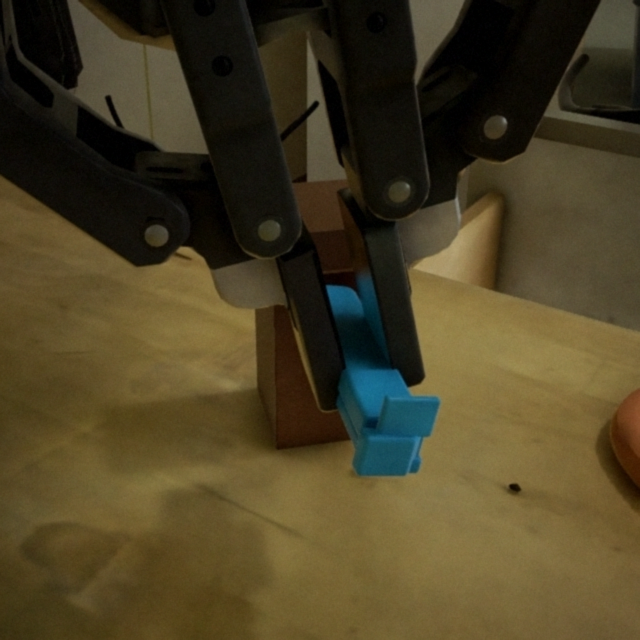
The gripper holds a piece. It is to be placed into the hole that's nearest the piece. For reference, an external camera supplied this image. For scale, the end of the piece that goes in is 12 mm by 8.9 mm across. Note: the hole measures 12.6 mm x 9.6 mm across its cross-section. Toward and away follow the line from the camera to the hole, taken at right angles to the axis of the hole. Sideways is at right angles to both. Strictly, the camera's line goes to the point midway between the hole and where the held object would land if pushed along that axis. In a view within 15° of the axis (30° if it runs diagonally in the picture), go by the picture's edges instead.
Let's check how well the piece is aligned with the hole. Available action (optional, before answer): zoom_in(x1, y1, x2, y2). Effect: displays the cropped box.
zoom_in(200, 200, 390, 390)
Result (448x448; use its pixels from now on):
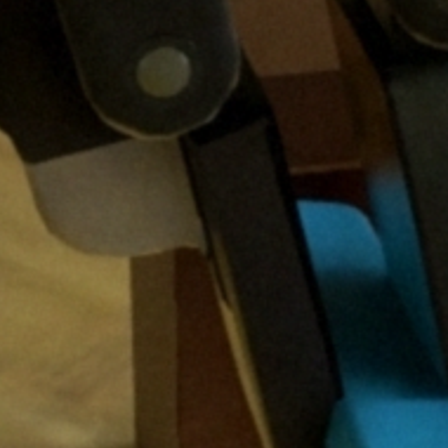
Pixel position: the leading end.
(294, 238)
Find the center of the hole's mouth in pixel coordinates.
(325, 213)
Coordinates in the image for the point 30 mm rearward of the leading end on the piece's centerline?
(373, 402)
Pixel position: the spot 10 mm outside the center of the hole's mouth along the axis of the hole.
(350, 260)
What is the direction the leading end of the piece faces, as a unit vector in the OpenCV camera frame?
[-0.22, -0.49, 0.85]
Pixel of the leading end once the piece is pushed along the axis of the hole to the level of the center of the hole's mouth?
(277, 204)
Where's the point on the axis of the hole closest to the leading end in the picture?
(344, 247)
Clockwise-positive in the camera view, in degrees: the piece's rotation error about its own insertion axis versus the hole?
10°
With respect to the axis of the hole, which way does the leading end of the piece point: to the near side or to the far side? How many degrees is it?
0°
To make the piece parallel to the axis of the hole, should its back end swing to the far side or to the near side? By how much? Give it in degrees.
0°
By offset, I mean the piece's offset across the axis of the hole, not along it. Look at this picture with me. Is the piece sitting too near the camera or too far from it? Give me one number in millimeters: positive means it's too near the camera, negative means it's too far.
+3.6 mm
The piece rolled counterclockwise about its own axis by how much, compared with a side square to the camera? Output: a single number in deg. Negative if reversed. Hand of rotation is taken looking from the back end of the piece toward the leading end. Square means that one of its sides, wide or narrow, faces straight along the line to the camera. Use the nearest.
-33
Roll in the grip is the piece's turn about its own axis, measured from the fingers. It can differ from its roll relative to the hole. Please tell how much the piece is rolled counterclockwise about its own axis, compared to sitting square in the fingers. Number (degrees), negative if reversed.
-23
